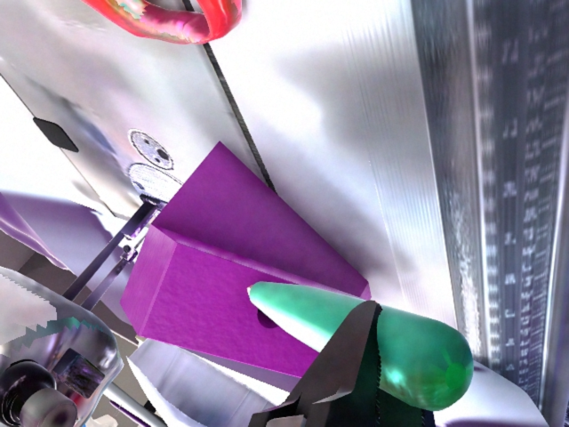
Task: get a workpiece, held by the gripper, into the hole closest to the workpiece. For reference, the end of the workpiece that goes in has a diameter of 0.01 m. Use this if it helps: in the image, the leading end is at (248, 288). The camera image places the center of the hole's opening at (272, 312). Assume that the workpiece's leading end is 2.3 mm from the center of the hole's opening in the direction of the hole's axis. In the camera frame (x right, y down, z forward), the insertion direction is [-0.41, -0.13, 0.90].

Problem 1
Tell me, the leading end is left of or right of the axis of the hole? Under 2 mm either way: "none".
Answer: Left
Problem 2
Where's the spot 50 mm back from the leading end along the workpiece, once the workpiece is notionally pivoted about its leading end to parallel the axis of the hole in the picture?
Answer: (317, 336)
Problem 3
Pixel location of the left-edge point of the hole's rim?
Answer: (257, 314)
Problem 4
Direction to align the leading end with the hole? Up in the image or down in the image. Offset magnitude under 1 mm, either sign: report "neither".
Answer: Down
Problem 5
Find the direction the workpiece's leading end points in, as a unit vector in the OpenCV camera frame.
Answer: [-0.47, -0.06, 0.88]
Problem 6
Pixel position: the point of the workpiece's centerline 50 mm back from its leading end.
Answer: (327, 321)
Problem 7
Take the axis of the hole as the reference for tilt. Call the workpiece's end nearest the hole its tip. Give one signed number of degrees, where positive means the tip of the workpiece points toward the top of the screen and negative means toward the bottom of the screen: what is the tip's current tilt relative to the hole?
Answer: -4
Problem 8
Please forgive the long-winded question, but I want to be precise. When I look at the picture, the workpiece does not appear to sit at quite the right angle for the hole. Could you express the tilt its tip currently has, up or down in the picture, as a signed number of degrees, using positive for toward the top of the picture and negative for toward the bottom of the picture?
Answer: -4°
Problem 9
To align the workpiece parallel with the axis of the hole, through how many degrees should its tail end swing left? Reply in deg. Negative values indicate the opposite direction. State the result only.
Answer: 4
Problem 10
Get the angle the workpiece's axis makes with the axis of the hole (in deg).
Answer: 5°
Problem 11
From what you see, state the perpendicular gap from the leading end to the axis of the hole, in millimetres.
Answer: 14 mm
